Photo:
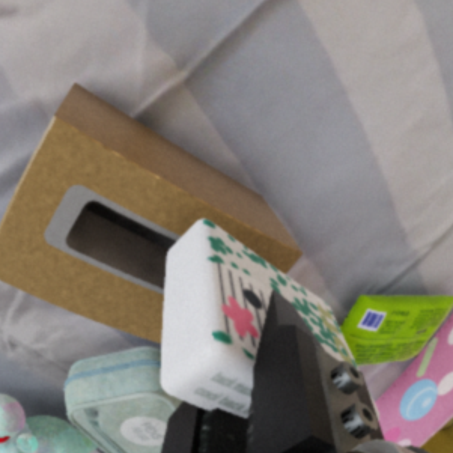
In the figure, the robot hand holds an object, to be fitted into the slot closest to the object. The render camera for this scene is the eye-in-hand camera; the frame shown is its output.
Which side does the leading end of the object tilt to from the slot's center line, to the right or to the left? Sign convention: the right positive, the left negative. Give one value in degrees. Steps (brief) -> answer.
Leading end at (253, 281)
10 mm back along its center line: (258, 301)
If it were straight, that would be at (263, 302)
The difference has a component of 5.1 px to the left
At about 3.38 px/mm, that's 5.1 / 3.38 = 1.5 mm
Its tail end leans asin(1.5 / 10) = 9° that way, so its leading end points to the right
=> +9

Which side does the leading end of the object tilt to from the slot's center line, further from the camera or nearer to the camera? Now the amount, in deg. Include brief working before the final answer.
Leading end at (253, 281)
10 mm back along its center line: (258, 301)
If it were straight, that would be at (263, 302)
The difference has a component of 1.6 px nearer to the camera
At about 2.31 px/mm, that's 1.6 / 2.31 = 0.7 mm
Its tail end leans asin(0.7 / 10) = 4° that way, so its leading end points further from the camera
=> further, 4°

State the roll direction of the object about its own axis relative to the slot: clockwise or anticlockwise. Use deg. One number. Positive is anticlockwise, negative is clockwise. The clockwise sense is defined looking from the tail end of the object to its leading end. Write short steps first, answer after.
Across its leading end, its midline runs from (235, 297) to (272, 263)
Matched to the slot, that would run from (237, 298) to (270, 262)
So it's rolled about 6° clockwise
=> -6

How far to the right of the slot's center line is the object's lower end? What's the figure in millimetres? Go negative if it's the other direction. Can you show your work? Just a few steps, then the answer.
Leading end at (253, 281), slot at (152, 258)
Gap along the axis ≈ 21.5 mm
Pushed straight in, it lands at (235, 243)
Its miss has a component of 83.7 px to the right
Scale that way ≈ 2.84 px/mm
Offset = 83.7 / 2.84 = 29.5 mm
=> +29.5
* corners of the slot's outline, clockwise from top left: (89, 197), (235, 267), (205, 304), (62, 244)
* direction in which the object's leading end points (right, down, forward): [-0.16, -0.35, 0.92]
